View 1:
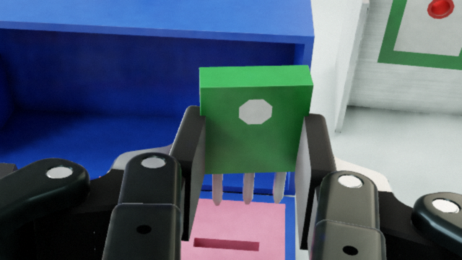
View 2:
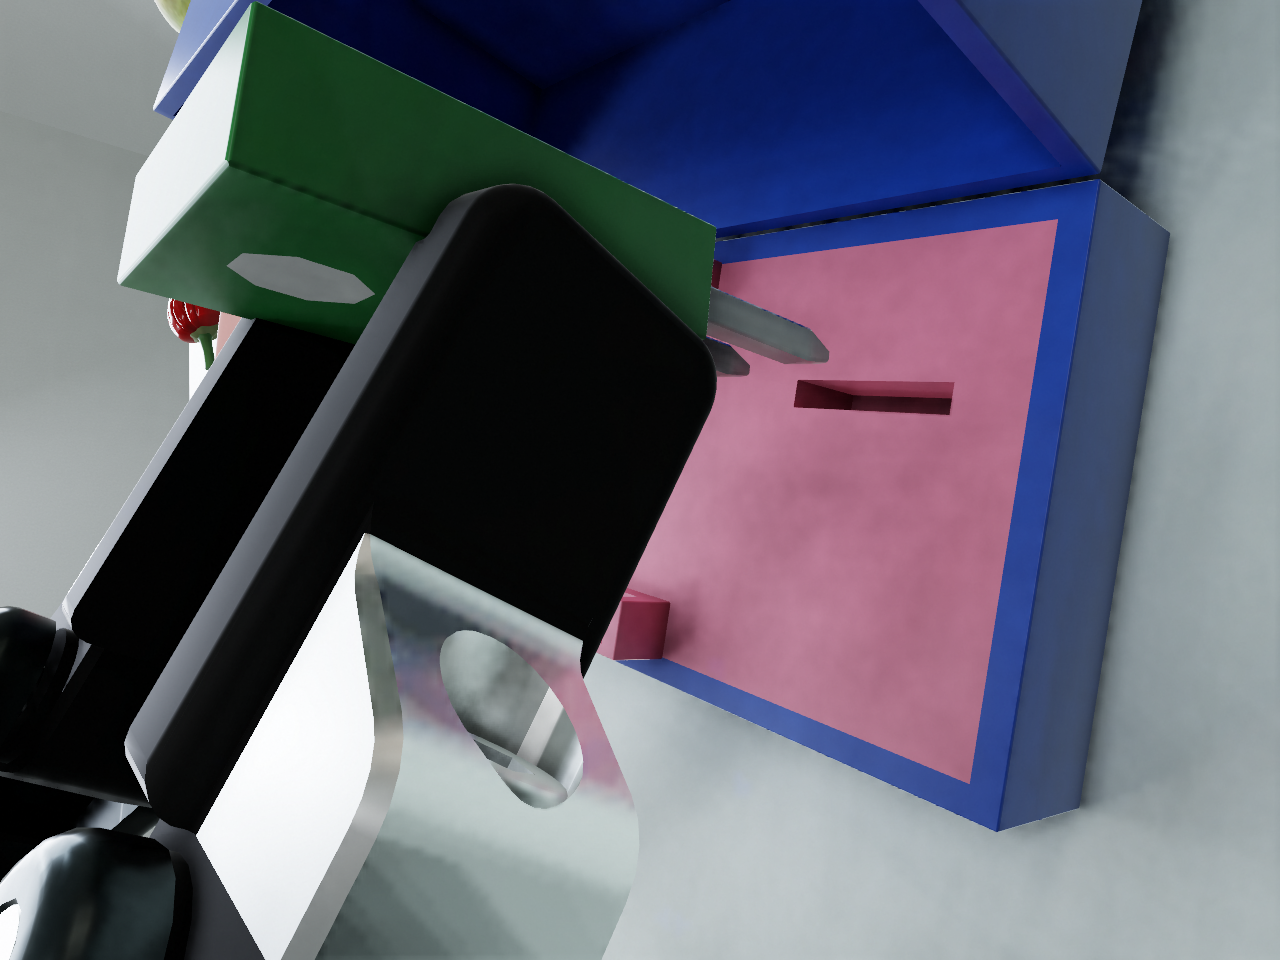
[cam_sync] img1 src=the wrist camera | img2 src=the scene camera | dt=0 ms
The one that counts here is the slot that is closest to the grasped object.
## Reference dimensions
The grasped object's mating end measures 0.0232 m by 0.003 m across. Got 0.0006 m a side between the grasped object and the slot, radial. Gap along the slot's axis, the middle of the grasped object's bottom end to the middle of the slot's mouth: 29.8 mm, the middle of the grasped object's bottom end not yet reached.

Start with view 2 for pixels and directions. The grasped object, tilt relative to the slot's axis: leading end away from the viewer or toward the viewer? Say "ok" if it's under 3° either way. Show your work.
If it were straight, the grasped object would be seen about 46° from end-on
It's seen about 46° from end-on
Its tail end leans 46 - 46 = 0°
Answer: ok
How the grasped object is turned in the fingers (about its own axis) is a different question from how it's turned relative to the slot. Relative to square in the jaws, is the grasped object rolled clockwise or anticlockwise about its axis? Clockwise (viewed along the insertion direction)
Anticlockwise
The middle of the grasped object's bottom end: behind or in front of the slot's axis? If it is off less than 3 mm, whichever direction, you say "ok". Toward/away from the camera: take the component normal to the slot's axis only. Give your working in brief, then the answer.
View 2: leading end at [746, 370], slot at [867, 395]
View 1: leading end at [247, 203], slot at [226, 244]
Let g be the gap along the axis, d the offset away from view 2's camera, and s the offset downward in view 2
s ≈ 0.9 mm
In view 2 it looks 12.5 mm out along the axis: 0.61 g + 0.79 d - 0.01 s = 12.5
In view 1 it looks 6.8 mm across the axis (right is positive): -0.96 d - 0.26 s = 6.8
Solving: g = 30.0 mm, d = -7.3 mm
Answer: In front
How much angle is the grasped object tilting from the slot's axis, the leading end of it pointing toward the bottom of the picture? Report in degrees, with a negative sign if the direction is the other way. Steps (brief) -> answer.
Leading end at [746, 370]
50 mm back along its center line: [237, 192]
If it were straight, that would be at [228, 229]
The difference has a component of 38.2 px toward the top of the picture
At about 15.27 px/mm, that's 38.2 / 15.27 = 2.5 mm
Its tail end leans asin(2.5 / 50) = 3° that way, so its leading end points toward the bottom of the picture
Answer: 3
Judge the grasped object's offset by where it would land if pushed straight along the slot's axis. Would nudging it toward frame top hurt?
No
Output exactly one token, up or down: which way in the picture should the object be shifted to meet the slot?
up
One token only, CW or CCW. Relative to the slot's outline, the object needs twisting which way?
CW
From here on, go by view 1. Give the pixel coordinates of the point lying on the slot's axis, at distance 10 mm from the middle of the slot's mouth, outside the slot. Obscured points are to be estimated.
[226, 229]
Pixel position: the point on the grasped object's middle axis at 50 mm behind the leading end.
[254, 87]
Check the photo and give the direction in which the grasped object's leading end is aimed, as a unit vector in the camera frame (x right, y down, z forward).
[-0.02, 0.72, 0.69]
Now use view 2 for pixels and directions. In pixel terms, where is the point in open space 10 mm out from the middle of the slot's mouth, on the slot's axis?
[818, 382]
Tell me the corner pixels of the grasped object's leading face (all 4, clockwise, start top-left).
[675, 374], [832, 346], [831, 365], [674, 390]
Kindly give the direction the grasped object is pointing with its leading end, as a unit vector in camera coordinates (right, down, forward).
[0.76, 0.16, 0.64]
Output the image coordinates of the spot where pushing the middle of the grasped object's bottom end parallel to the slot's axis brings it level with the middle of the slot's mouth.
[910, 415]
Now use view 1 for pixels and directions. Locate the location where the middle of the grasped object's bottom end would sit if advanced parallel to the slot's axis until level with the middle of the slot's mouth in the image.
[244, 251]
